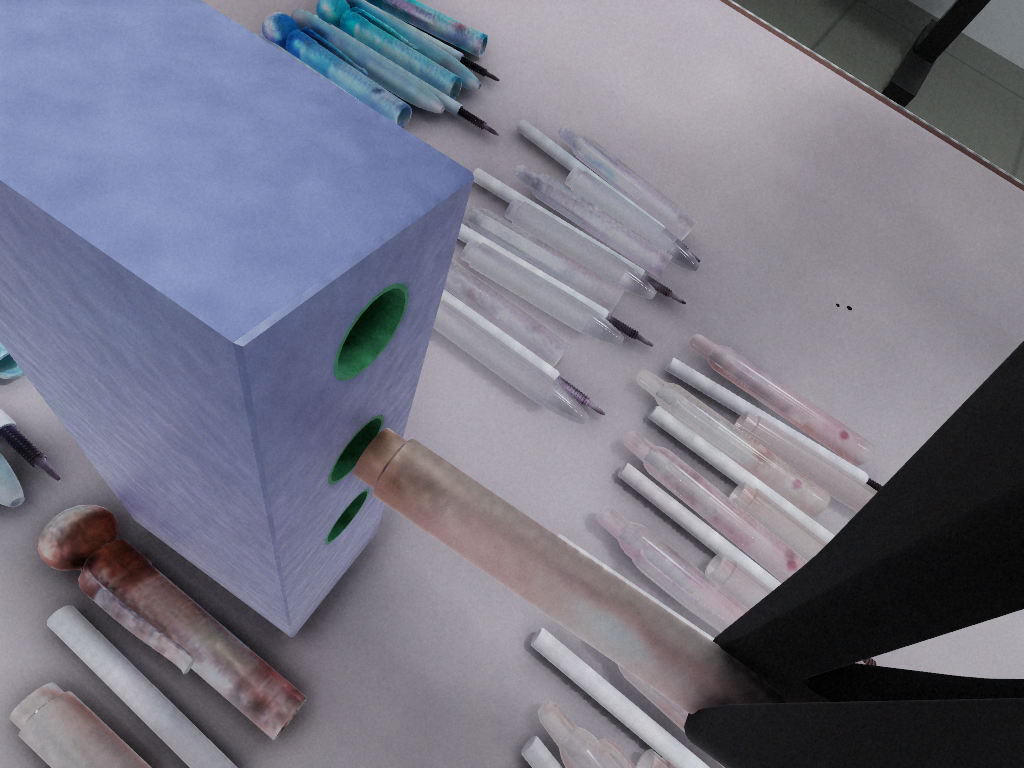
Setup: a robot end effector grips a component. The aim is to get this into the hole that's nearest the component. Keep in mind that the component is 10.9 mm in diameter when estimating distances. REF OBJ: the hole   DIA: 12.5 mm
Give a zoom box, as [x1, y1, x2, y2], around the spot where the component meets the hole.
[270, 300, 620, 650]
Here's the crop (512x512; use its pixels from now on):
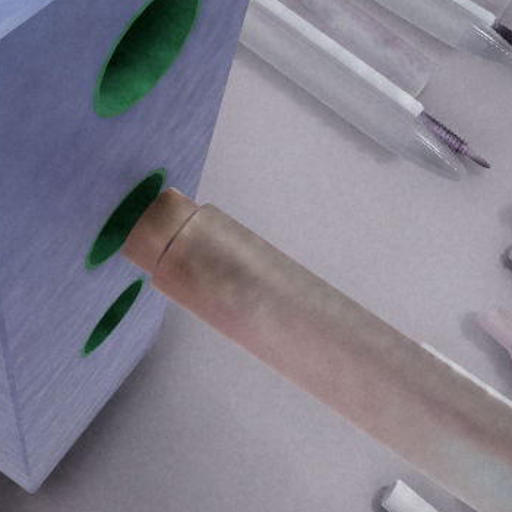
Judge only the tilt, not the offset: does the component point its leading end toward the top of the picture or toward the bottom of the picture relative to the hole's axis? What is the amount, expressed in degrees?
1 degree down
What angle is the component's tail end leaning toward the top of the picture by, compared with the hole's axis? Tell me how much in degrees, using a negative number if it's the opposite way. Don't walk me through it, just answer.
1
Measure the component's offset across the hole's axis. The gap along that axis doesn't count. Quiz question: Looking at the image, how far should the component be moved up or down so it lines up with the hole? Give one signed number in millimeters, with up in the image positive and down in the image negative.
-1.0 mm
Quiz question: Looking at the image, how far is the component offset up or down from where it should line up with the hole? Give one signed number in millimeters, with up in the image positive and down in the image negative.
+1.0 mm
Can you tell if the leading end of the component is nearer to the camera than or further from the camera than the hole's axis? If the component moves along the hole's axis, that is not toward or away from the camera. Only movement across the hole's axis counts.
Nearer
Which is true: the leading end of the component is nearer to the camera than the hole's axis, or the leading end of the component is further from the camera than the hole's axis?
Nearer
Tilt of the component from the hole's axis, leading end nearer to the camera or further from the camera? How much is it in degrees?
1 degree nearer
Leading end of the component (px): (148, 221)
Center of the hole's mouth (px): (127, 218)
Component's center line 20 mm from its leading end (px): (297, 323)
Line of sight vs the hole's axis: 76 degrees
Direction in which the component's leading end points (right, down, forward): [-0.83, -0.55, 0.06]
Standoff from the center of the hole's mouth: 2.7 mm
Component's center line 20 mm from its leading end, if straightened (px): (296, 325)
